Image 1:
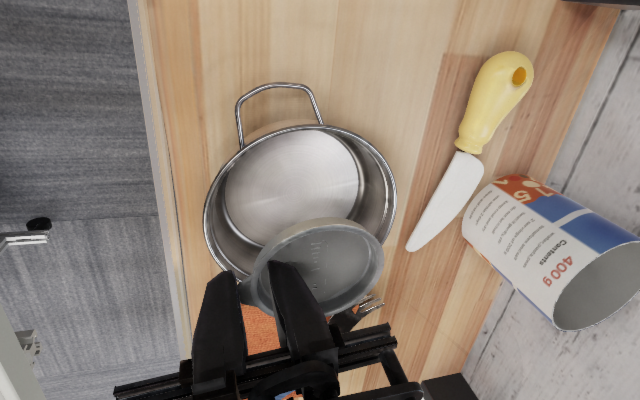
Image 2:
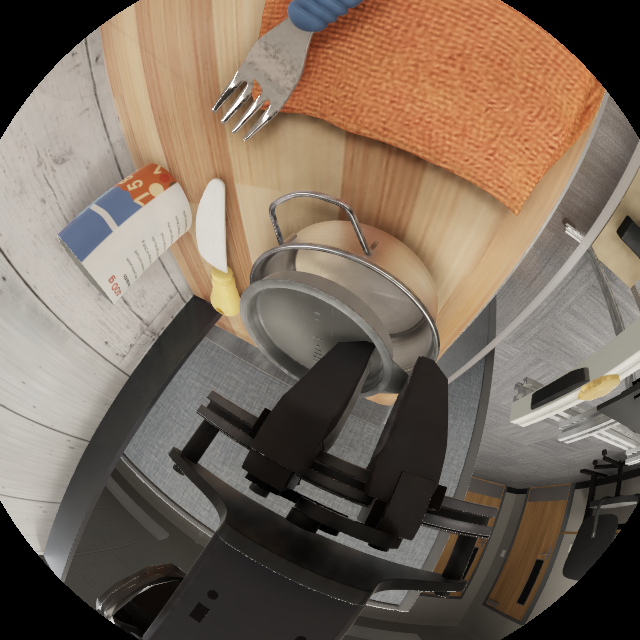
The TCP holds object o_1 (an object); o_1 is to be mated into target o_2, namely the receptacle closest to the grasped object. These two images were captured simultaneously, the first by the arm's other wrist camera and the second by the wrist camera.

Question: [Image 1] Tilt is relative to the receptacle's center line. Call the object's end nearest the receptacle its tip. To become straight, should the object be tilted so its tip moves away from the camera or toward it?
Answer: It should be tilted so its tip moves away from the camera.
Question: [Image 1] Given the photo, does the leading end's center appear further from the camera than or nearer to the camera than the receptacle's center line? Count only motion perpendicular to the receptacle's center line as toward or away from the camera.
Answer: Further
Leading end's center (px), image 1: (315, 265)
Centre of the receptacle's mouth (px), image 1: (306, 221)
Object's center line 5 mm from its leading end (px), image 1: (318, 273)
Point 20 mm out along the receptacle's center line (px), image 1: (317, 245)
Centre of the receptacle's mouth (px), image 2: (335, 330)
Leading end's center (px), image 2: (318, 334)
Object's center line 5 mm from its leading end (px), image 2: (312, 344)
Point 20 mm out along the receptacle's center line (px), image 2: (316, 365)
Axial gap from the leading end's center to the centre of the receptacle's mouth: 14.1 mm
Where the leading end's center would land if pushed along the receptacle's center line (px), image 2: (333, 308)
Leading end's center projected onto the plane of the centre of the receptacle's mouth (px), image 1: (308, 248)
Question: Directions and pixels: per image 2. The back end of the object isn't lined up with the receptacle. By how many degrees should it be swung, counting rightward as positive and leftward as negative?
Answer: +2°
